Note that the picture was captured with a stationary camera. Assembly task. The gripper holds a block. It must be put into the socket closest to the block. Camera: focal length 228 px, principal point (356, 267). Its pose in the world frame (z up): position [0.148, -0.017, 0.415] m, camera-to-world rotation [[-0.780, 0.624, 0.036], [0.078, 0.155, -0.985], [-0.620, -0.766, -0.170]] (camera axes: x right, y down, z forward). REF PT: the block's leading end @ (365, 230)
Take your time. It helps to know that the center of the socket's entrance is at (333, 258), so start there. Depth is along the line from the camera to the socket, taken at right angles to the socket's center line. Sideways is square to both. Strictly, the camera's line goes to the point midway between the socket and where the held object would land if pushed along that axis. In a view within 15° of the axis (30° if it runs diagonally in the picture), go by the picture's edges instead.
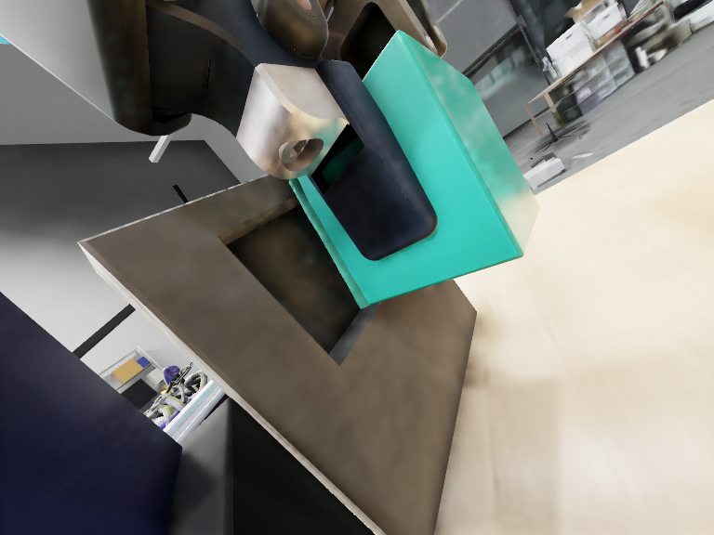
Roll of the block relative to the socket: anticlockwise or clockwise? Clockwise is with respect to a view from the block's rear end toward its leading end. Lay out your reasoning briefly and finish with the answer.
Across its leading end, its midline runs from (336, 178) to (394, 280)
Matched to the socket, that would run from (328, 181) to (400, 274)
So it's rolled about 13° clockwise
So: Clockwise
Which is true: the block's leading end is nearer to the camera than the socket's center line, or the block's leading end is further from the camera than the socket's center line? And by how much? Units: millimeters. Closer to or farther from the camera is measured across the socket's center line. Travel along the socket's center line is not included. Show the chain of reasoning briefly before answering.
Leading end at (365, 230), socket at (333, 258)
Gap along the axis ≈ 1.7 mm
Pushed straight in, it lands at (363, 232)
Its miss has a component of 38.9 px further from the camera
Scale that way ≈ 1.96 px/mm
Offset = 38.9 / 1.96 = 19.8 mm
So: Further, 19.8 mm
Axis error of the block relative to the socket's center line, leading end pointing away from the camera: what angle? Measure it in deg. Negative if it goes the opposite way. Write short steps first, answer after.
If it were straight, the block would be seen about 51° from end-on
It's seen about 51° from end-on
Its rear end leans 51 - 51 = 0°
So: 0
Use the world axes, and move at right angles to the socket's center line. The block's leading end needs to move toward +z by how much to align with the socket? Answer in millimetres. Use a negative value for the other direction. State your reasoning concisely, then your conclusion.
Move toward the bottom of the picture ≈ 1.7 mm, along [0.07, 0.07, -1.00]
Move further from the camera ≈ -19.8 mm, along [-0.70, -0.71, -0.10]
z: 1.7 × -1.0 + -19.8 × -0.1 = 0.3 mm
So: 0.3
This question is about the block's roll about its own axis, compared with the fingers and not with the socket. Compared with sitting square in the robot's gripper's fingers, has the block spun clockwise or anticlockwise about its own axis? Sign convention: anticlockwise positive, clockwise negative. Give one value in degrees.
-9
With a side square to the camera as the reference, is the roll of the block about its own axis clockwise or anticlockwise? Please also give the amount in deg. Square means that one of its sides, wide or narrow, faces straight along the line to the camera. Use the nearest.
Clockwise, 8°
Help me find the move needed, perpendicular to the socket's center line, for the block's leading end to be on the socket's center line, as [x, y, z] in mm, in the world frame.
[13.9, 14.2, 0.3]
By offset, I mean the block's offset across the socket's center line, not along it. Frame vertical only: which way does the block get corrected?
Toward the bottom
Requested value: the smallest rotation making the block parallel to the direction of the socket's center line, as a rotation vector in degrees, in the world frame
[0, 0, 1]
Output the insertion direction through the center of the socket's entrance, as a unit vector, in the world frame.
[0.71, -0.70, 0.00]
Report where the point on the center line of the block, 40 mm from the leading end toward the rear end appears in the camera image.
(466, 159)
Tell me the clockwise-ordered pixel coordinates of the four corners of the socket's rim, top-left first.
(216, 235), (330, 179), (401, 271), (338, 368)
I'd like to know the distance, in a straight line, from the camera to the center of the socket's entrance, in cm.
7.5 cm
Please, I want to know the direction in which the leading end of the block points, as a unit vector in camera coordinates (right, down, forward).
[-0.61, 0.33, 0.72]
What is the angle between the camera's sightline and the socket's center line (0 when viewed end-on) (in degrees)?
41°
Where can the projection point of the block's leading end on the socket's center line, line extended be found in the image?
(336, 256)
